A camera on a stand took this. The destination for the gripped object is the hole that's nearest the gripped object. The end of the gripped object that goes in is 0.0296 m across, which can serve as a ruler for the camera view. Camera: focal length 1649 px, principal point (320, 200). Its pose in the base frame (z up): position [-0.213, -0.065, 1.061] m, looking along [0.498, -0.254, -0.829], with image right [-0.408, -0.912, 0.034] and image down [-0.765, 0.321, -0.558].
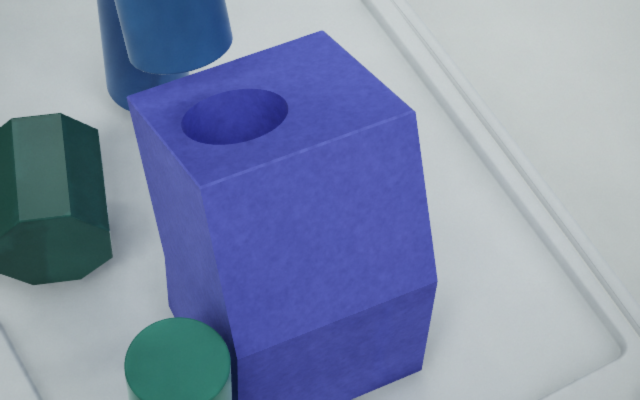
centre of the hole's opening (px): (234, 116)
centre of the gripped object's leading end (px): (181, 48)
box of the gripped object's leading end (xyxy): [129, 22, 232, 75]
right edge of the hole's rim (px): (288, 105)
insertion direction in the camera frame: [0.14, 0.83, 0.54]
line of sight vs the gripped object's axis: 62.2 degrees
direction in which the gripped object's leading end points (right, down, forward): [0.15, 0.82, 0.56]
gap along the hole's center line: 20.4 mm
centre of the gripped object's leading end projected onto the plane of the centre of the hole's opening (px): (194, 111)
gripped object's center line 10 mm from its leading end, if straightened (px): (174, 16)
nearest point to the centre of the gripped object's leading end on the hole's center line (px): (222, 52)

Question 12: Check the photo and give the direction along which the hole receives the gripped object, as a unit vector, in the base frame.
[-0.43, 0.00, -0.90]

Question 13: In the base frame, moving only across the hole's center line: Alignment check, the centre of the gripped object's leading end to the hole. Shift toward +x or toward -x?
-x

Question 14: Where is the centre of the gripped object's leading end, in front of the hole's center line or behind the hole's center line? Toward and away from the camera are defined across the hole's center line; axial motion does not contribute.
behind

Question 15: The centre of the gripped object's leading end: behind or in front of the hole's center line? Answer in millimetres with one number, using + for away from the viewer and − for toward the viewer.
7.3

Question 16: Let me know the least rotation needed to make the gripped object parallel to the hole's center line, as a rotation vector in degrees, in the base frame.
[1, 1, 0]

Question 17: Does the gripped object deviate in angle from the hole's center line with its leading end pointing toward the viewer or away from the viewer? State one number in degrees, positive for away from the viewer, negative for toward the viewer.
1.4

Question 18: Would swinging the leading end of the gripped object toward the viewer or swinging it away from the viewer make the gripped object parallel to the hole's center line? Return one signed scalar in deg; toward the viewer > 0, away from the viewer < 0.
1.4

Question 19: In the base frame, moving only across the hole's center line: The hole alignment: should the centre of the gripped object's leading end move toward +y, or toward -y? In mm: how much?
-y, 8.8 mm

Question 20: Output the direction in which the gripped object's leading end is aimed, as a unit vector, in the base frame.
[-0.41, -0.02, -0.91]
